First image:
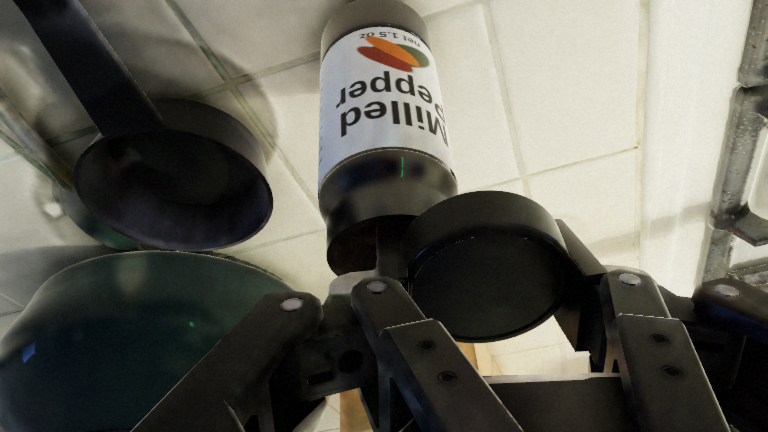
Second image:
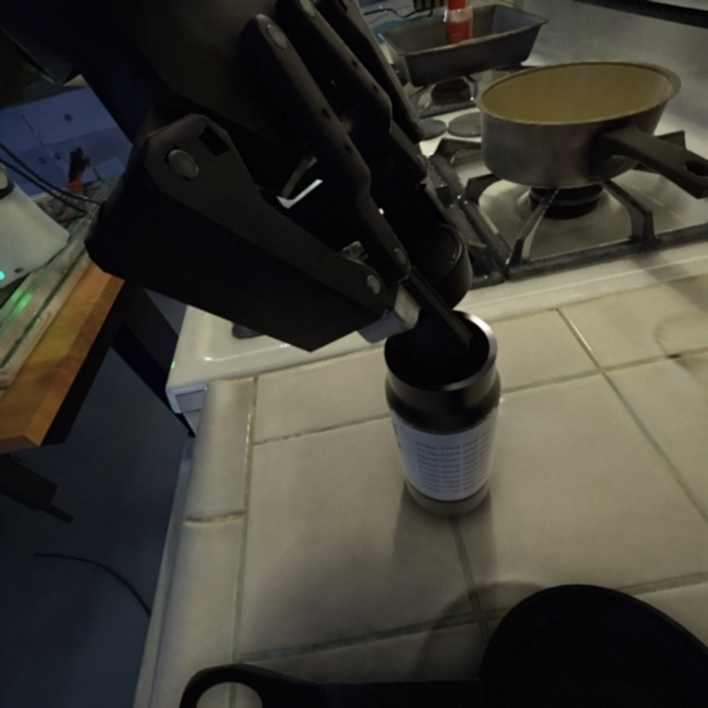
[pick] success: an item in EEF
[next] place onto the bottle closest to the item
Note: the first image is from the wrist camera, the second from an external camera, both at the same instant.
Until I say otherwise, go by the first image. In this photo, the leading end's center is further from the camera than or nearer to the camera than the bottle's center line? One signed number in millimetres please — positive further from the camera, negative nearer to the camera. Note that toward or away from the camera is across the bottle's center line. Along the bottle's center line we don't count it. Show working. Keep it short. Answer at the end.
The first image: leading end at [478, 253], bottle at [393, 255]
The second image: leading end at [413, 287], bottle at [438, 346]
Let g be the gap along the axis, d the offset away from the first image's camera, and s the offset to the right in the first image
s ≈ 24.0 mm
In the first image it looks 1.4 mm out along the axis: 0.83 g + 0.56 d - 0.05 s = 1.4
In the second image it looks -8.2 mm across the axis (right is positive): 1.0 d - 0.03 s = -8.2
Solving: g = 8.2 mm, d = -7.5 mm
Answer: -7.5
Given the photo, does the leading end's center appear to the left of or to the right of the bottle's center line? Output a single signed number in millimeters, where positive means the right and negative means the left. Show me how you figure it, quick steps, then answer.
Leading end at [478, 253], bottle at [393, 255]
Gap along the axis ≈ 8.1 mm
Pushed straight on, it lands at [473, 230]
Its miss has a component of 83.2 px to the right
Scale that way ≈ 3.46 px/mm
Offset = 83.2 / 3.46 = 24.0 mm
Answer: 24.0
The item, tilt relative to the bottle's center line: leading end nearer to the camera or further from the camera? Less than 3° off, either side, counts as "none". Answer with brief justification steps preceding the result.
If it were straight, the item would be seen about 57° from end-on
It's seen about 45° from end-on
Its tail end leans 57 - 45 = 12° nearer to the camera, so its leading end points further from the camera
Answer: Further
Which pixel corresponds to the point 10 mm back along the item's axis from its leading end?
[484, 280]
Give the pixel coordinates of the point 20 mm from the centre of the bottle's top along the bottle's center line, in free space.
[398, 315]
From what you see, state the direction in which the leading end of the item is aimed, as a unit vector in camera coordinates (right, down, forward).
[-0.03, -0.64, 0.77]
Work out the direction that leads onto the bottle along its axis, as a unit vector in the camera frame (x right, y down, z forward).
[-0.06, -0.79, 0.62]
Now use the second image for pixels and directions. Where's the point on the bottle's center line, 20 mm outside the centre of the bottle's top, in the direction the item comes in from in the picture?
[436, 304]
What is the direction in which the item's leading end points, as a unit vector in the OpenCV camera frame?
[0.39, 0.63, 0.67]
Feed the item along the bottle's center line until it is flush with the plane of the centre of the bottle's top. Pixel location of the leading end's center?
[415, 303]
